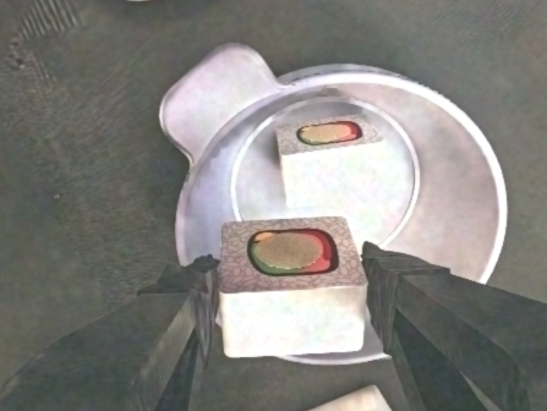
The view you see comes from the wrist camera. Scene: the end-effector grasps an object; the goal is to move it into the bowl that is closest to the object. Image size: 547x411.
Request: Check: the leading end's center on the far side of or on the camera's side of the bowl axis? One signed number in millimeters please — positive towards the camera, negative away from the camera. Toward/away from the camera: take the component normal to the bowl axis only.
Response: 7.5
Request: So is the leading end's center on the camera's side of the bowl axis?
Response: yes
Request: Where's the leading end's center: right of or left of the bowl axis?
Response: left
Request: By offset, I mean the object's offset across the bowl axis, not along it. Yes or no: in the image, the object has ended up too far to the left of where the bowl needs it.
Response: Yes
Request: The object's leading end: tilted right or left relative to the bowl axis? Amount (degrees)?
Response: left, 1 degree
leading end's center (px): (277, 245)
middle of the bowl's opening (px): (342, 240)
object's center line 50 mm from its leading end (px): (291, 342)
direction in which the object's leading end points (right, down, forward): [-0.03, -0.48, 0.88]
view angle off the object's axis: 32 degrees
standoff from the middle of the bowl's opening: 6.2 mm
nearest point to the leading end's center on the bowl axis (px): (344, 249)
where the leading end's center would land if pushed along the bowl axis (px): (276, 236)
